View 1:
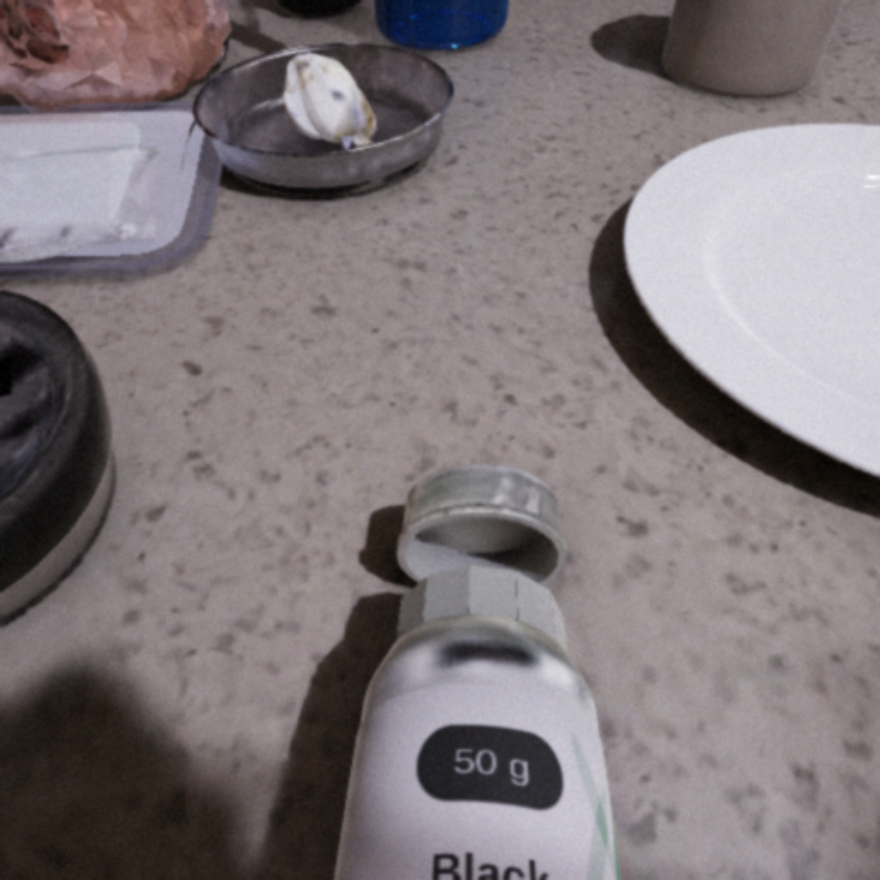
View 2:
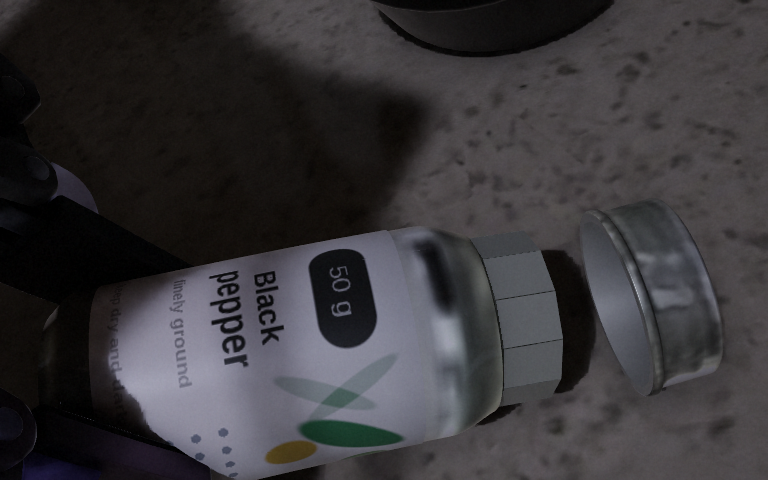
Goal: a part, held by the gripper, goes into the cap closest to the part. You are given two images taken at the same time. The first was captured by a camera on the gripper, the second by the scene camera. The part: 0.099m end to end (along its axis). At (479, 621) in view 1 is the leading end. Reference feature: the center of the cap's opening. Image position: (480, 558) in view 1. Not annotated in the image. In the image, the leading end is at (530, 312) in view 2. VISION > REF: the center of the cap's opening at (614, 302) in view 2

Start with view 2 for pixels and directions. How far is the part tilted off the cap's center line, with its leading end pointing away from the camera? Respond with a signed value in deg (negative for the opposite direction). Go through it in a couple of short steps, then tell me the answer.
If it were straight, the part would be seen about 82° from end-on
It's seen about 72° from end-on
Its rear end leans 82 - 72 = 10° towards the camera, so its leading end points away from the camera
Answer: 10
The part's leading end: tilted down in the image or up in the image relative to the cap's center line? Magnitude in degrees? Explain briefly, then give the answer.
Leading end at (530, 312)
50 mm back along its center line: (302, 350)
If it were straight, that would be at (310, 376)
The difference has a component of 26.5 px up in the image
At about 4.71 px/mm, that's 26.5 / 4.71 = 5.6 mm
Its rear end leans asin(5.6 / 50) = 6° that way, so its leading end points down in the image
Answer: down, 6°
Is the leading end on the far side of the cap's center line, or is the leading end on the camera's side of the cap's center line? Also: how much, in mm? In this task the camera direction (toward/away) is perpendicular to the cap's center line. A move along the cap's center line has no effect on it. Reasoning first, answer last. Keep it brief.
View 2: leading end at (530, 312), cap at (614, 302)
View 1: leading end at (479, 621), cap at (480, 558)
Let g be the gap along the axis, d the offset away from view 2's camera, and s the offset downward in view 2
s ≈ -3.0 mm
In view 2 it looks 17.7 mm out along the axis: 0.97 g + 0.24 d = 17.7
In view 1 it looks -0.4 mm across the axis (right is positive): -0.54 d + 0.84 s = -0.4
Solving: g = 19.2 mm, d = -3.9 mm
Answer: camera's side, 3.9 mm
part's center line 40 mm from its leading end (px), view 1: (478, 814)
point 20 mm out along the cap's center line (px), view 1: (481, 634)
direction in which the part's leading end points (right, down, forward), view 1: [0.05, -0.59, 0.80]
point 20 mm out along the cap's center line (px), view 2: (528, 327)
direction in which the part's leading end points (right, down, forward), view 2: [0.98, -0.14, 0.14]
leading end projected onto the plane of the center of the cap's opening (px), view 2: (615, 288)
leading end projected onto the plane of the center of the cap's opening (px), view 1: (479, 547)
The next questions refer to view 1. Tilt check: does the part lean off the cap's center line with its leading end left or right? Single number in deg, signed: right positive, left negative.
0
